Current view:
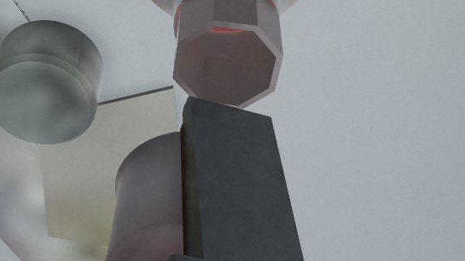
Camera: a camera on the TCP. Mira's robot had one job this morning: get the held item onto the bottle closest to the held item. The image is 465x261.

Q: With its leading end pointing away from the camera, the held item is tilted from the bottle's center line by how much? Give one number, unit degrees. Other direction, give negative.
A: 0
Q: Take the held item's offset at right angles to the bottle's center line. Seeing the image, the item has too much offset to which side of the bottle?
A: The left
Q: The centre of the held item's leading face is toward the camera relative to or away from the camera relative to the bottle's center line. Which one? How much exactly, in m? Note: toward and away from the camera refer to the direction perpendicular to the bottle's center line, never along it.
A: away, 0.0076 m
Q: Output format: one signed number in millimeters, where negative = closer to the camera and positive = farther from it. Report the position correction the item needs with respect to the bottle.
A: -7.6
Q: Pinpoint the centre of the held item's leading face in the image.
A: (196, 194)
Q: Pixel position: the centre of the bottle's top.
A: (226, 67)
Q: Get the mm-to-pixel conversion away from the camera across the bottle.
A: 3.8
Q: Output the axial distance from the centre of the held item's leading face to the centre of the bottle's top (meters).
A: 0.0324 m
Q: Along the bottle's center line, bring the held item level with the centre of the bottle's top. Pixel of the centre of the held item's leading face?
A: (200, 95)
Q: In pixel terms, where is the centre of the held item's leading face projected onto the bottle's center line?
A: (226, 165)
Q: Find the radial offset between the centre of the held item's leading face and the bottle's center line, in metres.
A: 0.0094 m
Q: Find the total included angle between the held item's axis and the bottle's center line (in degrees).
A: 1 degree
